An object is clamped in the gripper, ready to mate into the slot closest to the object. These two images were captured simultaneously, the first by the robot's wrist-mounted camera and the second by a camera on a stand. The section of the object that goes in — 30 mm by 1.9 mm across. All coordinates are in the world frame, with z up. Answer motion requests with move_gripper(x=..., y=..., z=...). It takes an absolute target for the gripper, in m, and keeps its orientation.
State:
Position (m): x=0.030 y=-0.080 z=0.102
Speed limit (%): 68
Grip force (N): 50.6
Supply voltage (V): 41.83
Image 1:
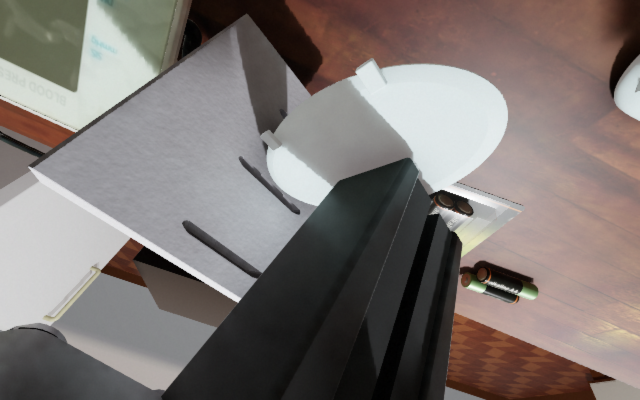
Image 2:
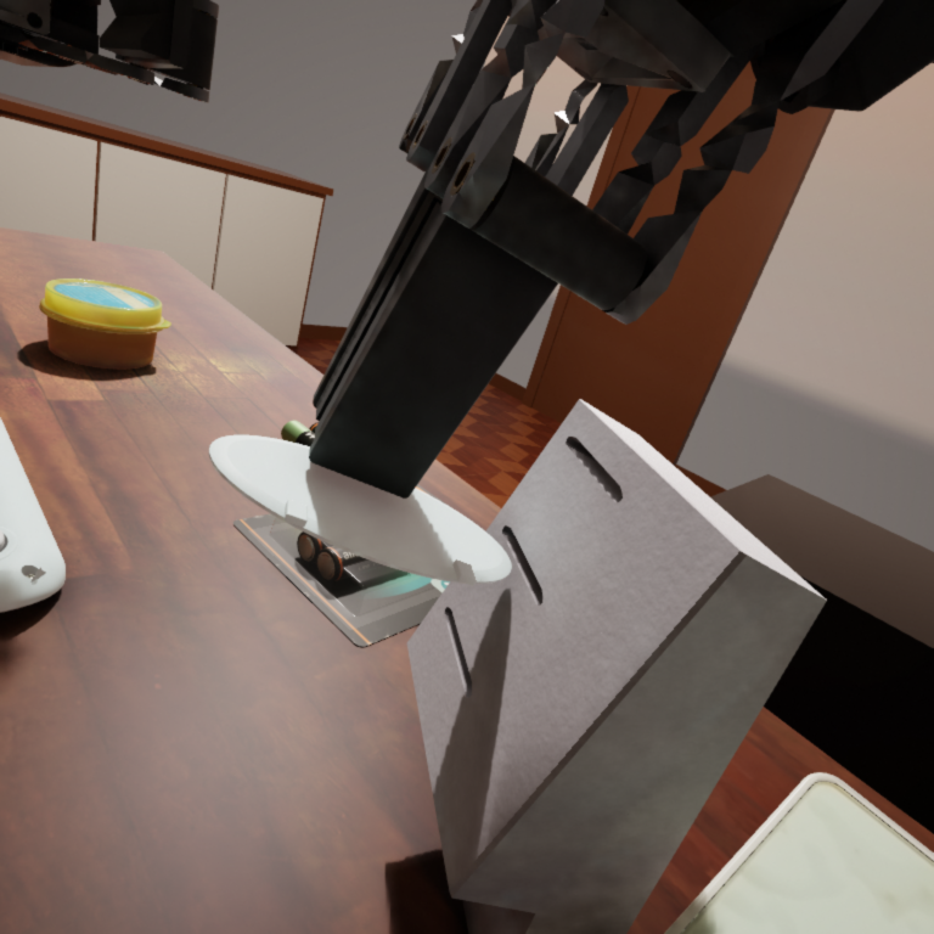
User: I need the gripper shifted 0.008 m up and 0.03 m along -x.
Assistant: move_gripper(x=0.000, y=-0.080, z=0.110)
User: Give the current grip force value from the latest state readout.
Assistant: 50.6 N
